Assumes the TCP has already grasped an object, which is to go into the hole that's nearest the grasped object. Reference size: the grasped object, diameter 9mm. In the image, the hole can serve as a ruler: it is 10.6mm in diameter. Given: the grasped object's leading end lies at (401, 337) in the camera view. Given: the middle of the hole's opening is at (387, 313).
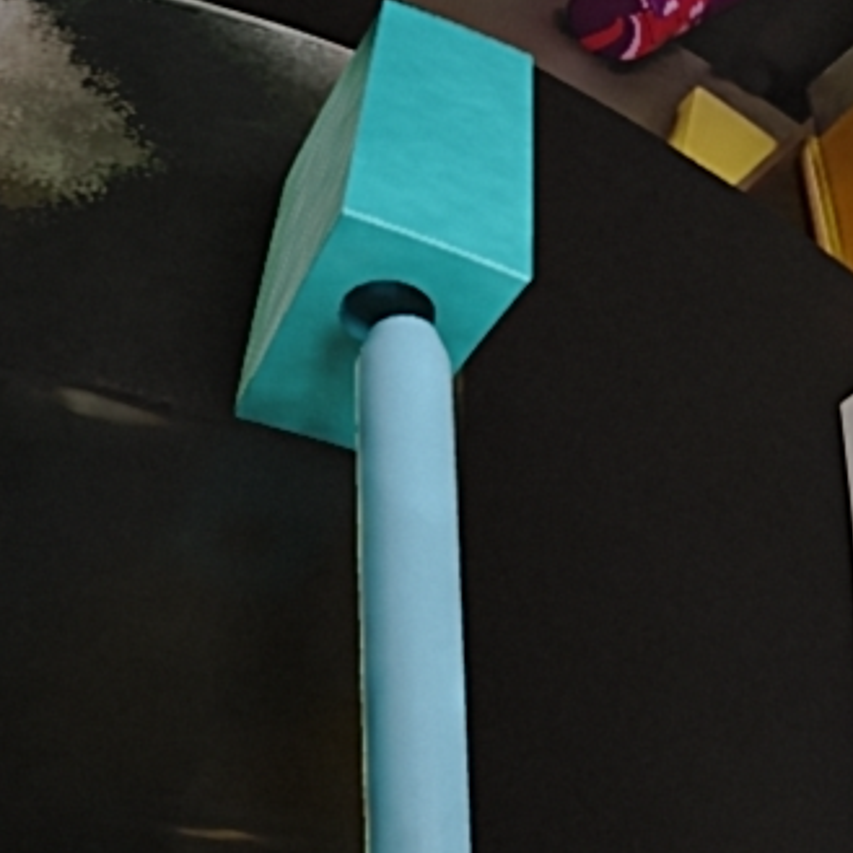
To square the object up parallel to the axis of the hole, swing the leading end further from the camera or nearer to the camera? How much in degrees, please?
5 deg further

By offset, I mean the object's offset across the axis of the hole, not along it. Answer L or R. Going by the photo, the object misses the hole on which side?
R

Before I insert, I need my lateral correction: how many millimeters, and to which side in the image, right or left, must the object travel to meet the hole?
1.8 mm, left

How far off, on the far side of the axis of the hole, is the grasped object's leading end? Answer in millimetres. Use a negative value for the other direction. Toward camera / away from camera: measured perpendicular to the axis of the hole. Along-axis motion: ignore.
-5.8

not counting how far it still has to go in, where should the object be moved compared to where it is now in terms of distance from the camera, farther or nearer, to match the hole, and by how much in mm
farther, 5.8 mm

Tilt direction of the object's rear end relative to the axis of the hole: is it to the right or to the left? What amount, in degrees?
6 deg right

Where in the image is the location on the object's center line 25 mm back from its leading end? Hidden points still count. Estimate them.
(408, 544)

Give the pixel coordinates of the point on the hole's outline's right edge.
(436, 318)

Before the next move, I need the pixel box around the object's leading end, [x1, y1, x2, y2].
[362, 313, 441, 360]

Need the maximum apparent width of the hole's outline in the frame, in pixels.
98

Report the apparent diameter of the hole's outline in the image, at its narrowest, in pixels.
67

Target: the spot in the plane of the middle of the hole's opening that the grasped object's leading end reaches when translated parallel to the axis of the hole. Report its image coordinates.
(408, 277)

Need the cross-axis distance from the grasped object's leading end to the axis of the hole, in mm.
6.1
